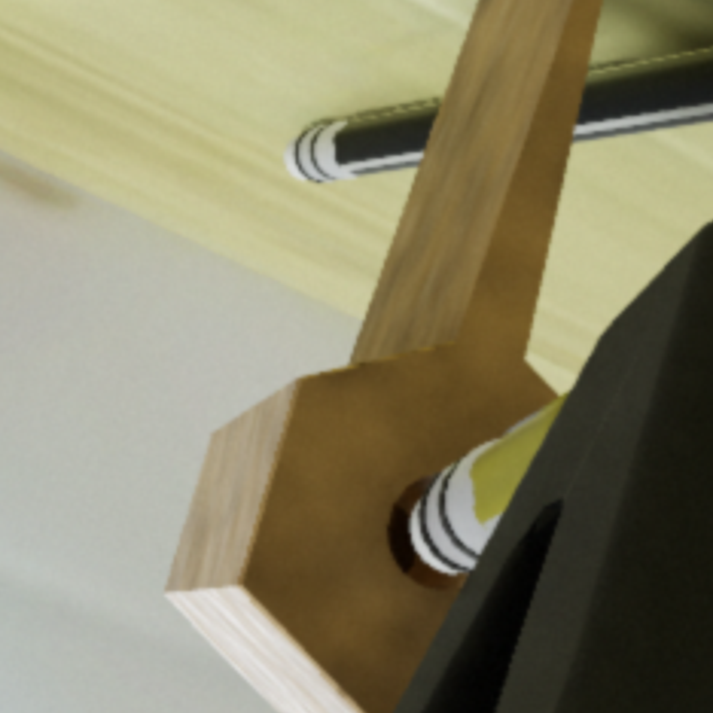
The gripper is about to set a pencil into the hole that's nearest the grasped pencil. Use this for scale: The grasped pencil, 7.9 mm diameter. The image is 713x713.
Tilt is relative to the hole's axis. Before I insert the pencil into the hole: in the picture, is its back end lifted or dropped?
Lifted
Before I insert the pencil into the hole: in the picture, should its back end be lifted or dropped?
Dropped
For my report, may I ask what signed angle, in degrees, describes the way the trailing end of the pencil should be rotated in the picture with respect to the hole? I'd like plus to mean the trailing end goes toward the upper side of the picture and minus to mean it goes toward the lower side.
-7°
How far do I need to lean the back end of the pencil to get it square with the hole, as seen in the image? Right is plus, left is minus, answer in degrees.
-3°
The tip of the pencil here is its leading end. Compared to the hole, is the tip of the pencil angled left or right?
Left.
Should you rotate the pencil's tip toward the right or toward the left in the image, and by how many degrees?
Toward the right, 3°
